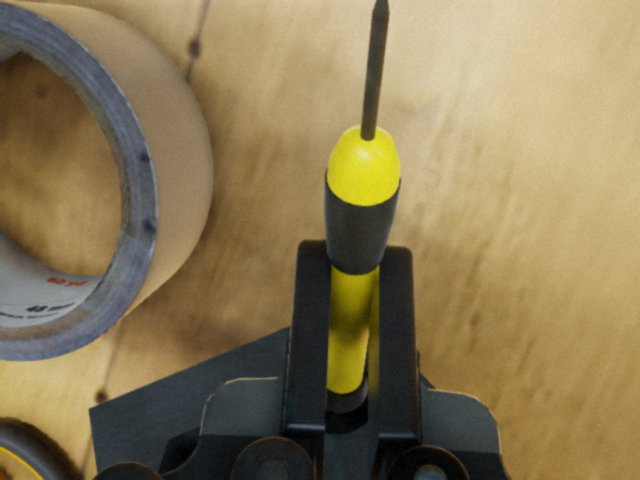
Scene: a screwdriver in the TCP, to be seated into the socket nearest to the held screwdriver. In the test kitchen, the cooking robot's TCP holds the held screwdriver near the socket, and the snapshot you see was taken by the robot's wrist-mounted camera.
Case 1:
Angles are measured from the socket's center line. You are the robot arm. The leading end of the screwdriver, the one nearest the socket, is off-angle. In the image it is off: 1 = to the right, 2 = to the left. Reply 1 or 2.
2
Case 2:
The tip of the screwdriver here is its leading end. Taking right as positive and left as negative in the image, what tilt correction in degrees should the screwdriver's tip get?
11°
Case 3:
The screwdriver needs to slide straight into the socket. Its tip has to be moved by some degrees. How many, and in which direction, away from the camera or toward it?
9 degrees, toward the camera.
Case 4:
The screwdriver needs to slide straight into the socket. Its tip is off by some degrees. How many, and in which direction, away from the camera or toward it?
9 degrees, away from the camera.
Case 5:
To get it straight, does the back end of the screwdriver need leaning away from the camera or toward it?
Away from the camera
